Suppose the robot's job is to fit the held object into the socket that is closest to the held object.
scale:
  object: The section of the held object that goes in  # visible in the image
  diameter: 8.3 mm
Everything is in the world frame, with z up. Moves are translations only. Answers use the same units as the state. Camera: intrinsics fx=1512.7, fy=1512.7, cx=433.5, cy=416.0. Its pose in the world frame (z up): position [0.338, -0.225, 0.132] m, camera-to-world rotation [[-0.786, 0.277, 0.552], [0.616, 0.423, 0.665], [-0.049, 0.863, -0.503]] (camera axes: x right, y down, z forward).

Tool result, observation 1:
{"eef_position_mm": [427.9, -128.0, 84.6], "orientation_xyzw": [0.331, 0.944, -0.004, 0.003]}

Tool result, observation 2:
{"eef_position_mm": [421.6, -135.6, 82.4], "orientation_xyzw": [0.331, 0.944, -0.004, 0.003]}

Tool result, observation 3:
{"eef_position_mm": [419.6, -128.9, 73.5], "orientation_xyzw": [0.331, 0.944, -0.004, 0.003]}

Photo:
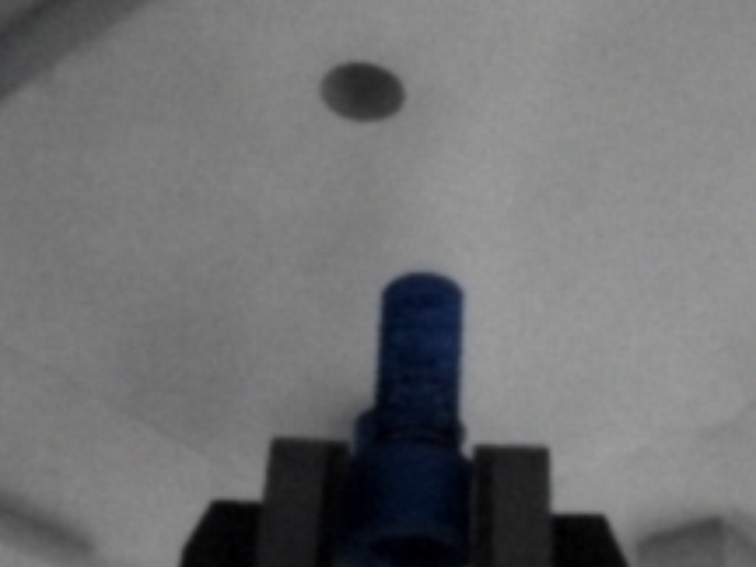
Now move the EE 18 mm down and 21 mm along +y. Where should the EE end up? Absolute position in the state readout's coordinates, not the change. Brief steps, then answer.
Now at [419.6, -128.9, 73.5]
Move by [0.0, 21.0, -18.0]
x: 419.6 + 0.0 = 419.6
y: -128.9 + 21.0 = -107.9
z: 73.5 - 18.0 = 55.5
Answer: [419.6, -107.9, 55.5]
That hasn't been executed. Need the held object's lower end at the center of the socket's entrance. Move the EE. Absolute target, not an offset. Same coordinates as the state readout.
[424.2, -135.7, 49.5]
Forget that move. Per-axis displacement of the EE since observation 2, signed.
[-2.0, 6.7, -8.9]
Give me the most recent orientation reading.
[0.331, 0.944, -0.004, 0.003]
